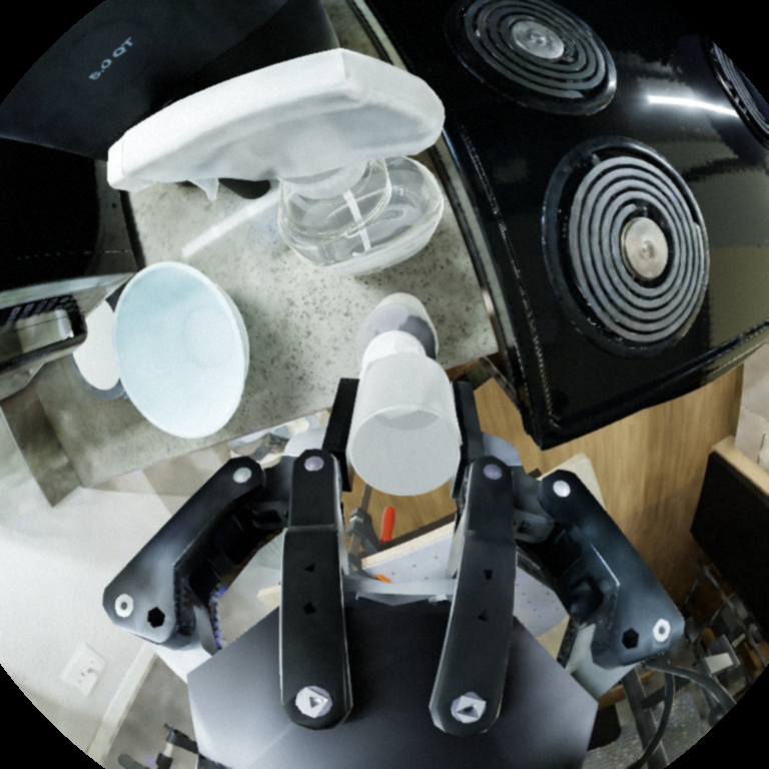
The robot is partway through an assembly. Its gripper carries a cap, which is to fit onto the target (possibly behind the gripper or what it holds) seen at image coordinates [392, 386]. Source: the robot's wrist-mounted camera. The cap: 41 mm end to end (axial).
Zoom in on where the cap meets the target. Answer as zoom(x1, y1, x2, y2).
zoom(330, 270, 520, 460)
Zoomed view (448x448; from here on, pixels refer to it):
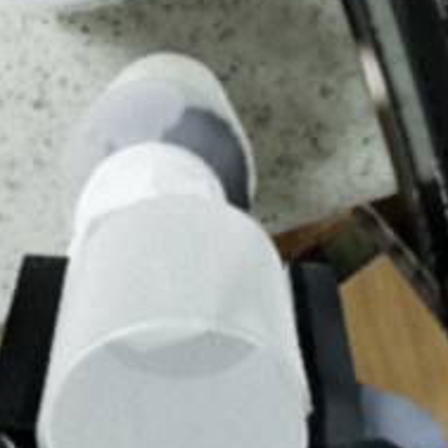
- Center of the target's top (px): [145, 274]
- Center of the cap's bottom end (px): [179, 294]
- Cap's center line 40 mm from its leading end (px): [176, 435]
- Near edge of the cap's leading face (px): [188, 193]
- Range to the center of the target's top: 13.4 cm
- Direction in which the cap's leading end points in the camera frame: [0.07, -0.41, 0.91]
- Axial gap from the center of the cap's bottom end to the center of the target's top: 4 mm
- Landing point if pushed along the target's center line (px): [179, 285]
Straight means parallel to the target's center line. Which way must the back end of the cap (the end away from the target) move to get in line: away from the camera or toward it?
Toward it
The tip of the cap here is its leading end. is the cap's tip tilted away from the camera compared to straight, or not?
no
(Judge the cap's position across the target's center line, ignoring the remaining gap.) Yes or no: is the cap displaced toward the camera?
No
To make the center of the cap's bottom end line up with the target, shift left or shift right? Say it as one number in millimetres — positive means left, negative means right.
6
